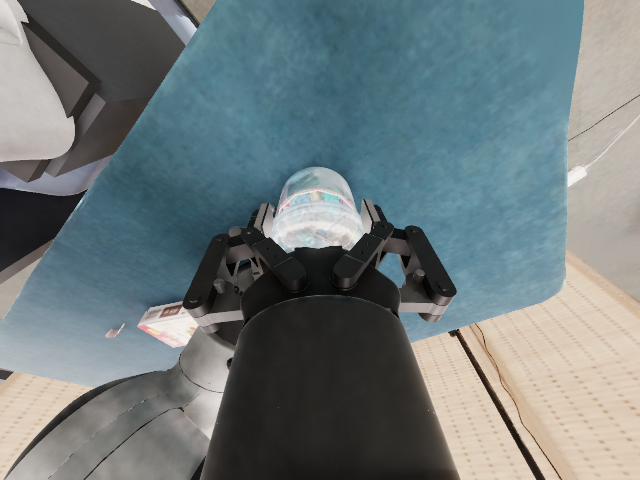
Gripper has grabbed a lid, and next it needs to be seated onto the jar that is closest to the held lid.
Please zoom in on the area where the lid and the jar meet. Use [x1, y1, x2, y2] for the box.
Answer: [230, 160, 410, 340]
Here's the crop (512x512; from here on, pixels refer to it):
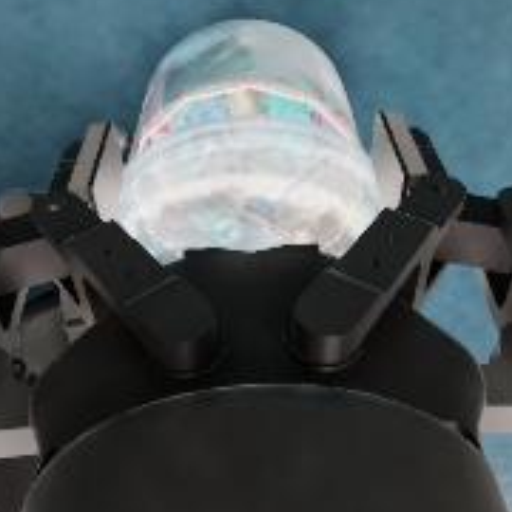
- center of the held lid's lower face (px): (249, 221)
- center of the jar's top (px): (247, 192)
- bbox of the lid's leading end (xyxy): [108, 114, 387, 295]
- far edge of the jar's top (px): (249, 275)
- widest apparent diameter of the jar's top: 230 px
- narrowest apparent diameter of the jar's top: 188 px
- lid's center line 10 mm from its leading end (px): (250, 243)
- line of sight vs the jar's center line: 36 deg
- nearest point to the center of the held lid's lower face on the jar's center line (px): (247, 229)
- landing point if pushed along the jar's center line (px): (248, 184)
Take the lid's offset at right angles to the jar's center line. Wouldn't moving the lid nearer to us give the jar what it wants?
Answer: No
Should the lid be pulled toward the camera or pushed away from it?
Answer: pushed
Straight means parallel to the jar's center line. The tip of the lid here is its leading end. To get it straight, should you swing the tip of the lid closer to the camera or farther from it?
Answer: farther
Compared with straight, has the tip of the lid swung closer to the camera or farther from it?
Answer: closer
